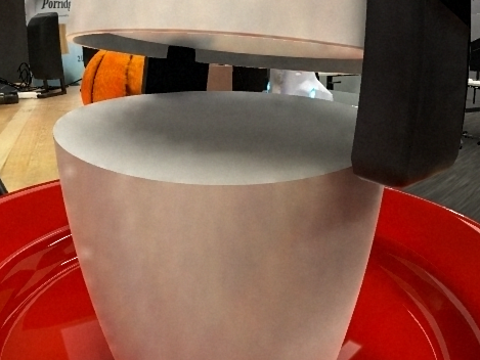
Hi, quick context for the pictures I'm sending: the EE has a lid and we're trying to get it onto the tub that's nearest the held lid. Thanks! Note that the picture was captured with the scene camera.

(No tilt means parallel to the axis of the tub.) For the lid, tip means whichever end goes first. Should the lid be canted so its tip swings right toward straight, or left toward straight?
Right
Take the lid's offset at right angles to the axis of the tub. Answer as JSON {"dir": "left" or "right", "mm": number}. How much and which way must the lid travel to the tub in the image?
{"dir": "left", "mm": 5.9}
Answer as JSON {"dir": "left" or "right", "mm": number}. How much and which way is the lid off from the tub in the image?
{"dir": "right", "mm": 5.9}
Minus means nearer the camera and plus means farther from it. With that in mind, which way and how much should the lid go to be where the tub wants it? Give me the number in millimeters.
-1.9 mm
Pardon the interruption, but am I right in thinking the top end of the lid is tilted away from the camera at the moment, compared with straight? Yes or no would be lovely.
Yes
